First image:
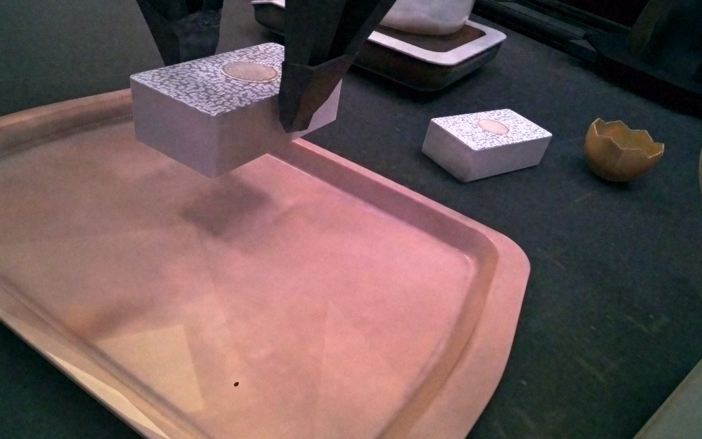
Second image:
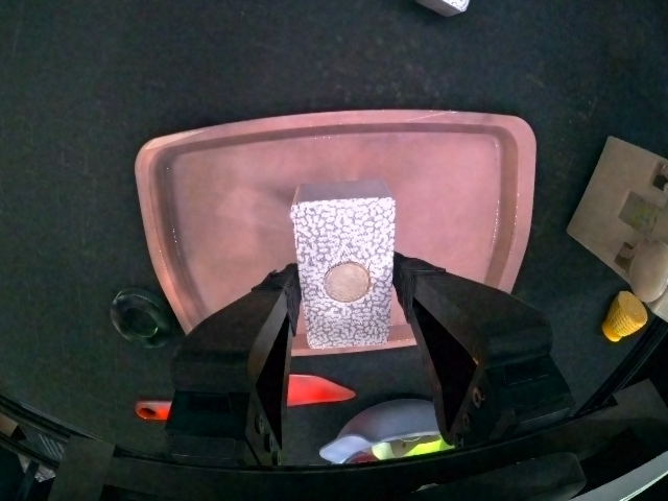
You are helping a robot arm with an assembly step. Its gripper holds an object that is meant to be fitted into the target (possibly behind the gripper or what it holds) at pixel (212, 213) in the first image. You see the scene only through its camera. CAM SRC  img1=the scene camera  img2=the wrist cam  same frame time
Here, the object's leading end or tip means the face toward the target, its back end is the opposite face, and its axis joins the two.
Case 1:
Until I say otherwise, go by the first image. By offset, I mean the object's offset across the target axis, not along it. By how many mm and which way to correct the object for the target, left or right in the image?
10.4 mm left

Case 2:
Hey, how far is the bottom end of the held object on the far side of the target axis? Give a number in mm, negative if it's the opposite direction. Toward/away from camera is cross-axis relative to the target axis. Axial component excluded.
11.9

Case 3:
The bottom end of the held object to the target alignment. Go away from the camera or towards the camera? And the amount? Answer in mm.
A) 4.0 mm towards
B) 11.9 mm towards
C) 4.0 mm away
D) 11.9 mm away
B

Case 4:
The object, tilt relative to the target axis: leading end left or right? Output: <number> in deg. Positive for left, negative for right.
-1
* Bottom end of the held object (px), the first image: (246, 127)
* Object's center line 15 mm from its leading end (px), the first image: (248, 88)
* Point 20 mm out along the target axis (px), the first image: (214, 168)
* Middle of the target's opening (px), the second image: (340, 253)
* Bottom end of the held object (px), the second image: (344, 257)
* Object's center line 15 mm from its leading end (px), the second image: (346, 275)
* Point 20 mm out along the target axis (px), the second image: (343, 273)
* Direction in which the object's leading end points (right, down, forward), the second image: [-0.03, -0.48, 0.87]
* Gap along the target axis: 31.3 mm
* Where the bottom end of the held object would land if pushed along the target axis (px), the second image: (339, 227)
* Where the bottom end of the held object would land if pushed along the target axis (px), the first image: (240, 197)

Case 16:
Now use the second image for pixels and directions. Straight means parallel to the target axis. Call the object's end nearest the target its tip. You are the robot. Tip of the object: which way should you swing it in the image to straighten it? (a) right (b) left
b

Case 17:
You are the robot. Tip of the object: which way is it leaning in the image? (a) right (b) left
a
